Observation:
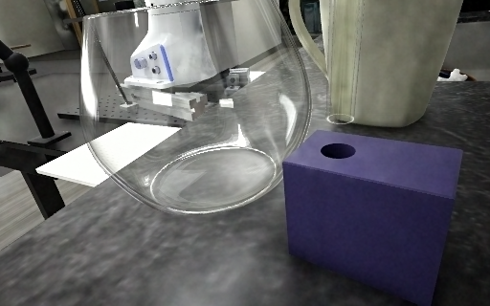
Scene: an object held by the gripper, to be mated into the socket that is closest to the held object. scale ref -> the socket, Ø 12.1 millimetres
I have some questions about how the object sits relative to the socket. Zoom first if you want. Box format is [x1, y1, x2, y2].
[260, 10, 460, 210]
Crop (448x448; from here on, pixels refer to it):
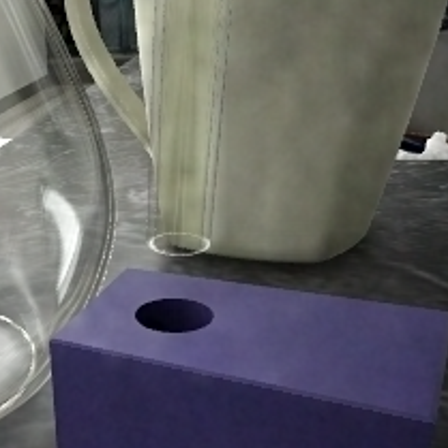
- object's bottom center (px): x=177, y=243
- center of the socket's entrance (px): x=173, y=314
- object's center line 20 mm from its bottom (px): x=185, y=122
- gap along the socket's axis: 8.7 mm
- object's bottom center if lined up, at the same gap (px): x=174, y=264
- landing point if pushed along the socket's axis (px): x=176, y=291
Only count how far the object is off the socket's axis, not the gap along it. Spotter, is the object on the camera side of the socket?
No
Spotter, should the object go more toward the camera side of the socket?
Yes
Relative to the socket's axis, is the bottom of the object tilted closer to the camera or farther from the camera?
farther
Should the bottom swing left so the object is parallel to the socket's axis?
no
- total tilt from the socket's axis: 3°
